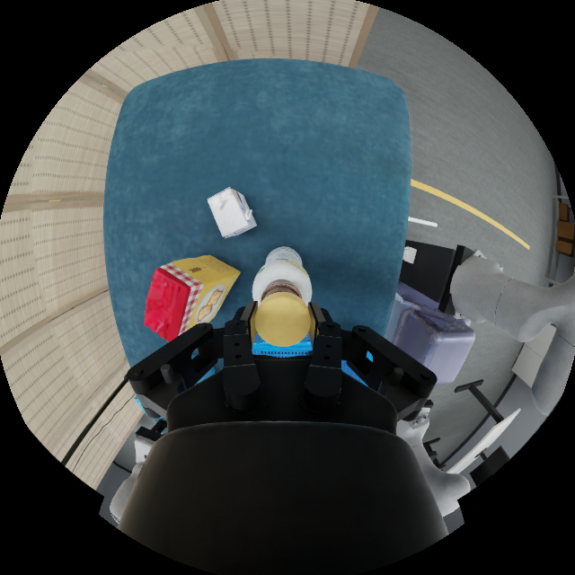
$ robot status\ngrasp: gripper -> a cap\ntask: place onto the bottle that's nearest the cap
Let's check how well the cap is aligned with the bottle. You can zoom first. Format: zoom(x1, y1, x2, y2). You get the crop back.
zoom(230, 270, 330, 370)
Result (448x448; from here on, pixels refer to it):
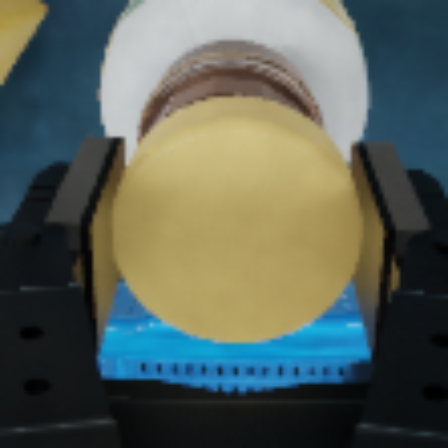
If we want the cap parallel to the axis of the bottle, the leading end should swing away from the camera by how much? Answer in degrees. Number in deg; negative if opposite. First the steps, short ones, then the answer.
If it were straight, the cap would be seen about 25° from end-on
It's seen about 25° from end-on
Its back end leans 25 - 25 = 0°
=> 0
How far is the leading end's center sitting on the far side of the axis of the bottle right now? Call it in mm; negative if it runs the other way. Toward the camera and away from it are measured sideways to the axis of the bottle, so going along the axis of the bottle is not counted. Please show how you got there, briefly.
Leading end at [237, 205], bottle at [229, 177]
Gap along the axis ≈ 18.8 mm
Pushed straight on, it lands at [239, 163]
Its miss has a component of 14.9 px toward the camera
Scale that way ≈ 4.81 px/mm
Offset = 14.9 / 4.81 = 3.1 mm
=> -3.1
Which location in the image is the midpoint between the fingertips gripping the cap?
[236, 204]
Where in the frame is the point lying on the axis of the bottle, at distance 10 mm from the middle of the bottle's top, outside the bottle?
[228, 199]
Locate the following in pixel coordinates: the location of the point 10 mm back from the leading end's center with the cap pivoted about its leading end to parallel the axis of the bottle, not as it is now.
[236, 231]
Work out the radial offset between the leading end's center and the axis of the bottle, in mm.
3.5 mm
